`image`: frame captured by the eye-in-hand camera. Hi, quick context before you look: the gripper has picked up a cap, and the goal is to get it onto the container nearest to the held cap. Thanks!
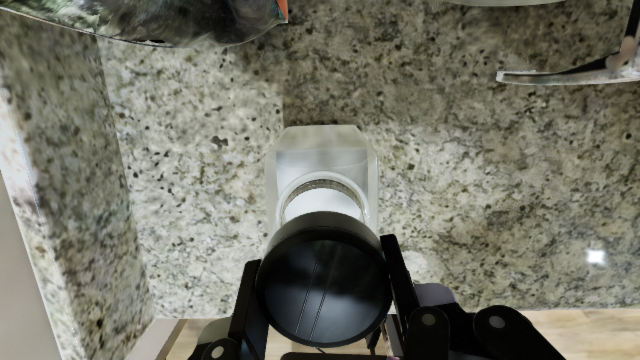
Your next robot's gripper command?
Shift the cap 3.5 mm toward the camera. Then guide it straight on.
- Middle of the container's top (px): (322, 228)
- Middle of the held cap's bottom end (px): (324, 266)
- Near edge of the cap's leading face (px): (323, 210)
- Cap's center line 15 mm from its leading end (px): (324, 287)
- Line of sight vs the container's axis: 25.3°
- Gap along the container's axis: 32.6 mm
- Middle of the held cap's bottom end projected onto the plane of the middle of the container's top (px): (324, 234)
